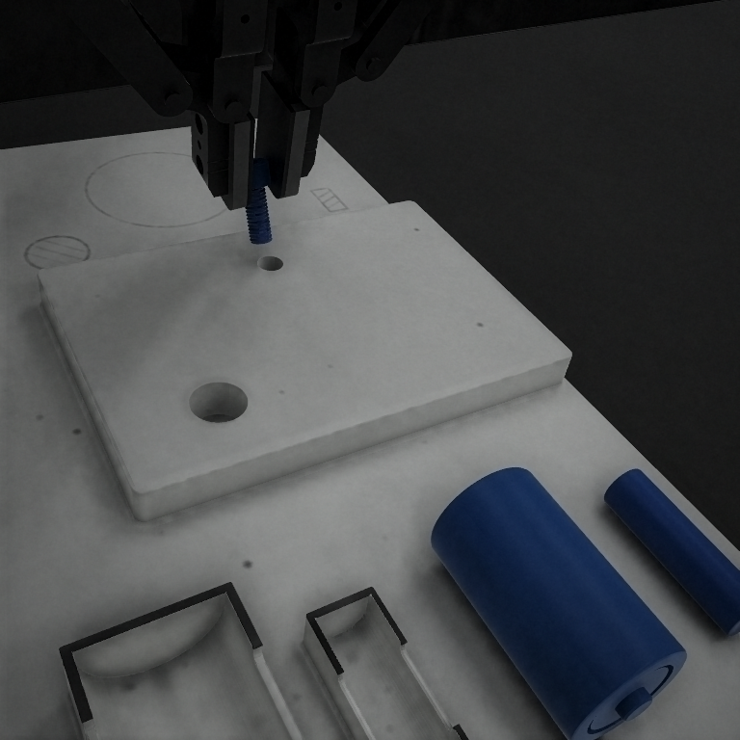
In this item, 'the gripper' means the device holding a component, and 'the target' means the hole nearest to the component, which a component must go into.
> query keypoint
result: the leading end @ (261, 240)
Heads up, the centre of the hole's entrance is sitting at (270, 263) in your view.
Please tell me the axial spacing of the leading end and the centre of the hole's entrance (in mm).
7.9 mm

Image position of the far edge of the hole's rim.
(270, 255)

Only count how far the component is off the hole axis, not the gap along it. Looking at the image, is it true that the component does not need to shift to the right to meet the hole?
No

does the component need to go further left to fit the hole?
no

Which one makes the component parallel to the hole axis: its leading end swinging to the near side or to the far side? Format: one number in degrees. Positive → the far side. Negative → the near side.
16

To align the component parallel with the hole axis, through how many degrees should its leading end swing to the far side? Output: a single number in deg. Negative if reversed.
16

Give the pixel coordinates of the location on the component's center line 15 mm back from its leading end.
(255, 199)

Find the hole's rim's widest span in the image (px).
25 px

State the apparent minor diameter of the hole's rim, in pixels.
14 px

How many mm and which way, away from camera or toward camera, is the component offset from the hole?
2.0 mm away from the camera.

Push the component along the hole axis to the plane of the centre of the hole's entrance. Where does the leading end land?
(260, 259)

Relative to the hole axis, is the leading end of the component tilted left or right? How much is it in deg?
Right, 10°

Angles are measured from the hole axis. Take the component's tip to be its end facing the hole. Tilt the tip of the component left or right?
Left
